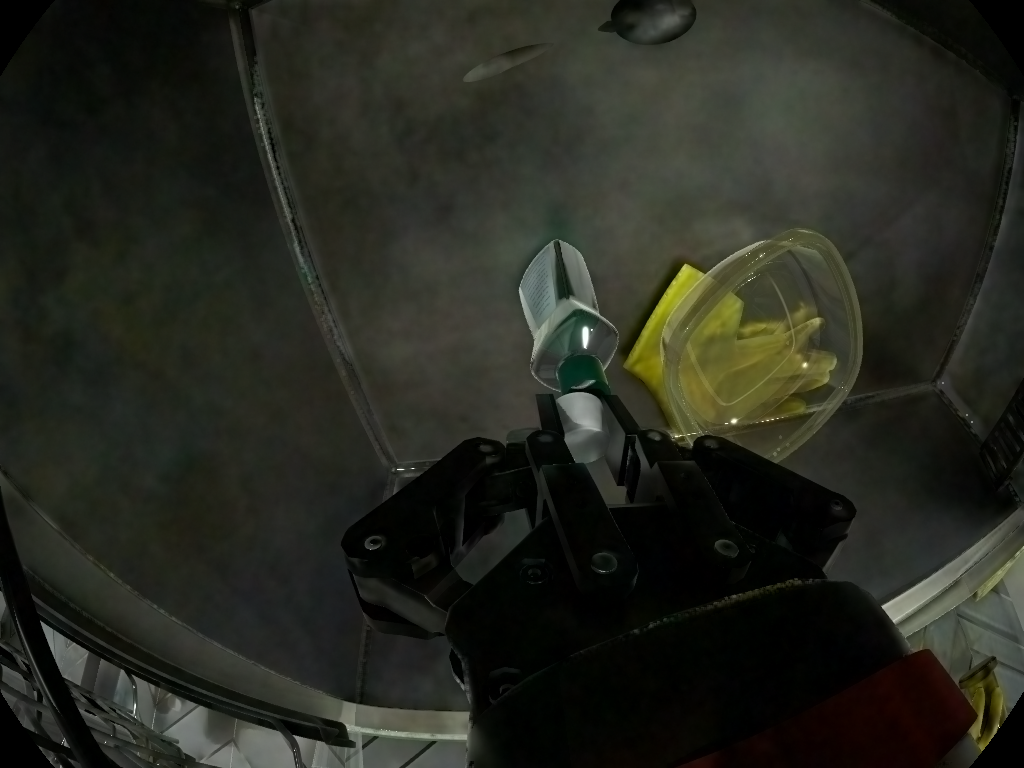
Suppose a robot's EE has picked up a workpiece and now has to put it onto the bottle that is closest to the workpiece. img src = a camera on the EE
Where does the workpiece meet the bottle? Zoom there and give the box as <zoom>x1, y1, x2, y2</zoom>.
<zoom>510, 340, 630, 460</zoom>
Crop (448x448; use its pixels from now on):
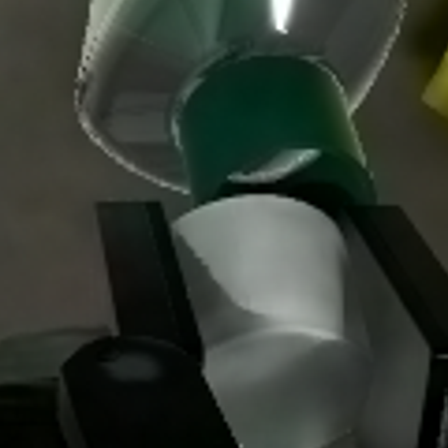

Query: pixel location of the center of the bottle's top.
(287, 214)

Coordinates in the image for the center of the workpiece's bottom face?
(243, 268)

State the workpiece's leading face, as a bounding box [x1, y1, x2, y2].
[139, 193, 346, 335]

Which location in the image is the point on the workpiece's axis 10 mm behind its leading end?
(256, 338)

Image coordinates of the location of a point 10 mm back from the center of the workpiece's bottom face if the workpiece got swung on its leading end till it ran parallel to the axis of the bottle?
(258, 333)

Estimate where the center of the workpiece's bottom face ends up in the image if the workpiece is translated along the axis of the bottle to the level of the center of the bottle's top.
(237, 241)

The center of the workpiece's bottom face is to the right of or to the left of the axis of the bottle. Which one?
left

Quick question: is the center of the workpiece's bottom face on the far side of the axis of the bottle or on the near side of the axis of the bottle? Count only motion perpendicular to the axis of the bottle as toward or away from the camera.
far side

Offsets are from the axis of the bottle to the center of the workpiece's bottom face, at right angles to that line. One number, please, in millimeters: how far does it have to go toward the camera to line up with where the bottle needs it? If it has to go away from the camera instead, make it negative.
+2.0 mm

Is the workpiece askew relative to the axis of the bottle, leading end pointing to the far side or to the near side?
near side

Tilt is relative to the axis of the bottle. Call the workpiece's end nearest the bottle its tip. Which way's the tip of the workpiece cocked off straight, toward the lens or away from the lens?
Toward
